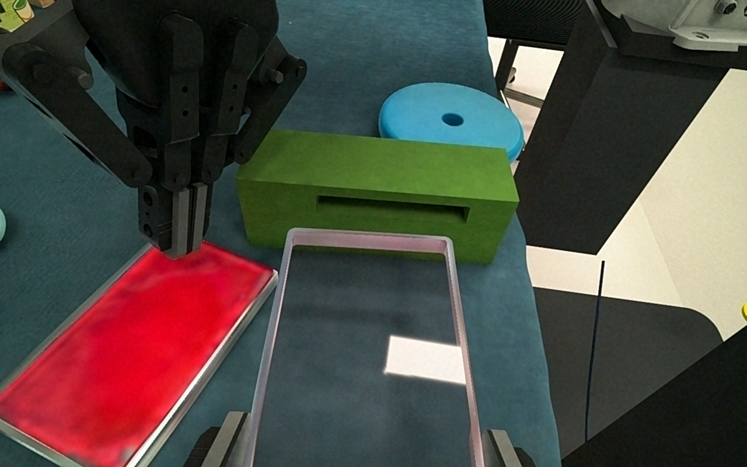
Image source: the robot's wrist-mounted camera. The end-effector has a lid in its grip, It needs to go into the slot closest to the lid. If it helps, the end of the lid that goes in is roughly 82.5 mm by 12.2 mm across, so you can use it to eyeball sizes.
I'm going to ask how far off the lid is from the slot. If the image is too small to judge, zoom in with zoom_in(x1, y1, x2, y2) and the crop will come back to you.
zoom_in(180, 97, 550, 467)
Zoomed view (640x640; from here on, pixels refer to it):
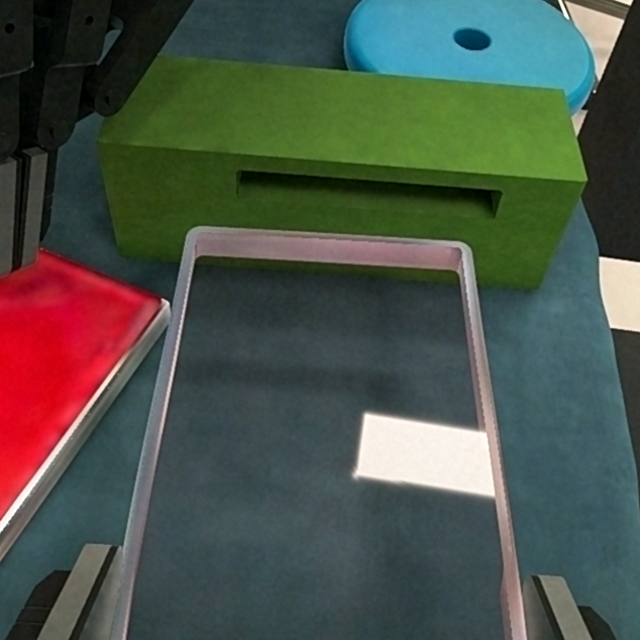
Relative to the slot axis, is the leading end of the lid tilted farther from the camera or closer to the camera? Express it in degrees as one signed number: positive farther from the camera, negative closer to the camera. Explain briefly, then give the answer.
If it were straight, the lid would be seen about 49° from end-on
It's seen about 48° from end-on
Its back end leans 49 - 48 = 1° closer to the camera, so its leading end points farther from the camera
=> 1
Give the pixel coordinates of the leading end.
(329, 244)
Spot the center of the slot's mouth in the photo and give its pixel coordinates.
(368, 194)
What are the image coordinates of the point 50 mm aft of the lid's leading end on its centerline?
(325, 393)
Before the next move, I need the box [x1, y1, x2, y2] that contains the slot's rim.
[235, 169, 504, 219]
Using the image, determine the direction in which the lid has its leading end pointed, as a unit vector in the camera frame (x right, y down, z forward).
[0.02, -0.74, 0.67]
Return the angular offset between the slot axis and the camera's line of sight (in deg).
45 deg
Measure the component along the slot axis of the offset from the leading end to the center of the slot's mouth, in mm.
22.1 mm
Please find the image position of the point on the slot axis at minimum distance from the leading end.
(367, 247)
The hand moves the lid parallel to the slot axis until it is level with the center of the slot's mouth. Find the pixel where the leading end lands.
(332, 192)
